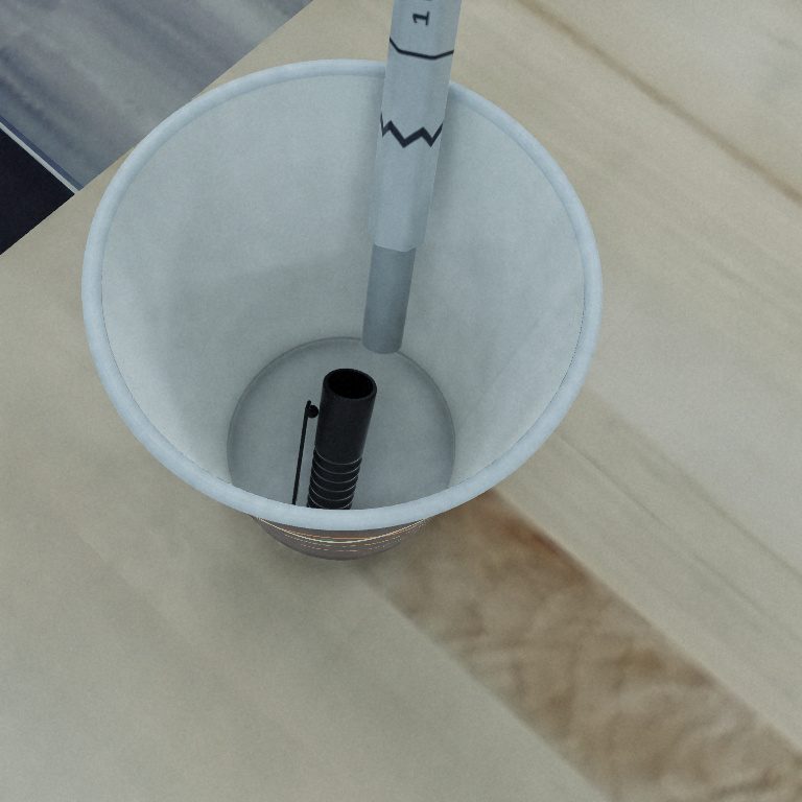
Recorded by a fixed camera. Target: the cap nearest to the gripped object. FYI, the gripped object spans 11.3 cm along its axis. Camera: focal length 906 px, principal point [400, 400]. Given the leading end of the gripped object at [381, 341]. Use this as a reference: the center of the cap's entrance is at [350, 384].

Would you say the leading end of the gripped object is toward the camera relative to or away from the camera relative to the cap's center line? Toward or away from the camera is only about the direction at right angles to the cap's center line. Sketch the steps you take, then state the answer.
Leading end at [381, 341], cap at [350, 384]
Gap along the axis ≈ 11.4 mm
Pushed straight in, it lands at [373, 382]
Its miss has a component of 6.1 px away from the camera
Scale that way ≈ 2.66 px/mm
Offset = 6.1 / 2.66 = 2.3 mm
=> Away
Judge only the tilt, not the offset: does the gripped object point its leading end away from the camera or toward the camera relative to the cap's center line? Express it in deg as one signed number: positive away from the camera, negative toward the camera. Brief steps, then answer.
If it were straight, the gripped object would be seen about 56° from end-on
It's seen about 52° from end-on
Its back end leans 56 - 52 = 4° toward the camera, so its leading end points away from the camera
=> 4
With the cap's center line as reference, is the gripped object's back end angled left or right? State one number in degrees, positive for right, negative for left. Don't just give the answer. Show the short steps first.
Leading end at [381, 341]
50 mm back along its center line: [410, 126]
If it were straight, that would be at [424, 120]
The difference has a component of 13.0 px left
At about 5.45 px/mm, that's 13.0 / 5.45 = 2.4 mm
Its back end leans asin(2.4 / 50) = 3° that way, so its leading end points right
=> -3
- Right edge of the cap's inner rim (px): [373, 388]
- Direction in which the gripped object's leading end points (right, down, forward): [-0.12, 0.74, 0.66]
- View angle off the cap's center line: 53 deg
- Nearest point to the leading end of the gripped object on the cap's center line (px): [357, 342]
